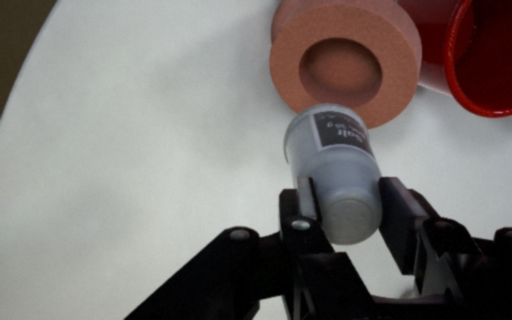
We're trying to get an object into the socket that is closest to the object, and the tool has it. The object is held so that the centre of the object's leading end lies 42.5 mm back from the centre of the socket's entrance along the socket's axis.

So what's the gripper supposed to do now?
Tilt the object's back end 14° left and 24° to the far side, pivoting on its leading end. Shift the object 5.7 mm left and 13.4 mm to the near side. Then push it straight in.
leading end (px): x=325, y=142
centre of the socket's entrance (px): x=339, y=75
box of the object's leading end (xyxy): [283, 102, 367, 178]
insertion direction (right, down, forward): [0.35, -0.70, 0.63]
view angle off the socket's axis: 36°
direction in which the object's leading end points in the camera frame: [0.03, -0.46, 0.89]
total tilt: 27°
